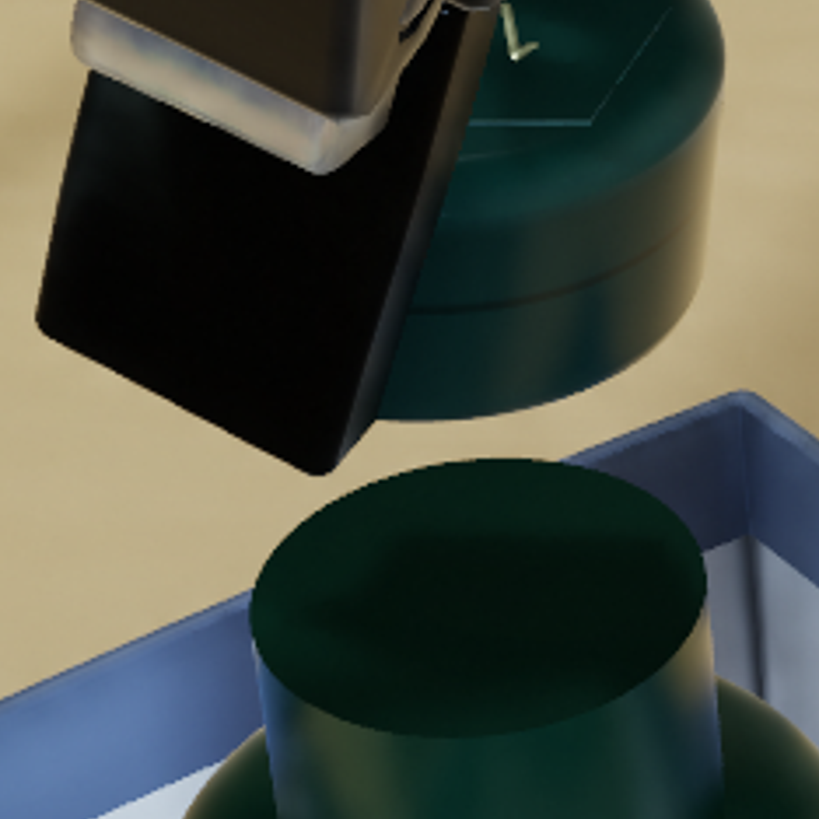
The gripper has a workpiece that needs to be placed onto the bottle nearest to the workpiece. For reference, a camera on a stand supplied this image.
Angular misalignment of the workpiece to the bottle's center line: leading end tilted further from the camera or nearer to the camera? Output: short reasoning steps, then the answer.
Leading end at (403, 247)
10 mm back along its center line: (408, 119)
If it were straight, that would be at (387, 118)
The difference has a component of 2.2 px nearer to the camera
At about 8.4 px/mm, that's 2.2 / 8.4 = 0.3 mm
Its upper end leans asin(0.3 / 10) = 2° that way, so its leading end points further from the camera
So: further
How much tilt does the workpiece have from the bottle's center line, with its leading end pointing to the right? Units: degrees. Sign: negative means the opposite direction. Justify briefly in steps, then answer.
Leading end at (403, 247)
10 mm back along its center line: (408, 119)
If it were straight, that would be at (387, 118)
The difference has a component of 20.4 px to the right
At about 15.62 px/mm, that's 20.4 / 15.62 = 1.3 mm
Its upper end leans asin(1.3 / 10) = 7° that way, so its leading end points to the left
So: -7
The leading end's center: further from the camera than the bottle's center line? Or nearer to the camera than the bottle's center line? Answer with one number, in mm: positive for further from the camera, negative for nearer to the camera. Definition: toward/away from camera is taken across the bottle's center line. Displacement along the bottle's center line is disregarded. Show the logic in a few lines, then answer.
Leading end at (403, 247), bottle at (477, 593)
Gap along the axis ≈ 26.2 mm
Pushed straight on, it lands at (440, 567)
Its miss has a component of 30.2 px further from the camera
Scale that way ≈ 8.88 px/mm
Offset = 30.2 / 8.88 = 3.4 mm
So: 3.4
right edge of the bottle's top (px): (707, 566)
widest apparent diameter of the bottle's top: 460 px
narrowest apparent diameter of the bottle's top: 276 px
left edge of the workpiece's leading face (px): (99, 250)
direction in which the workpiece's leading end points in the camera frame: [-0.02, 0.77, 0.64]
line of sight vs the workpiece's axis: 55 deg
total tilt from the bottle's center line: 8 deg
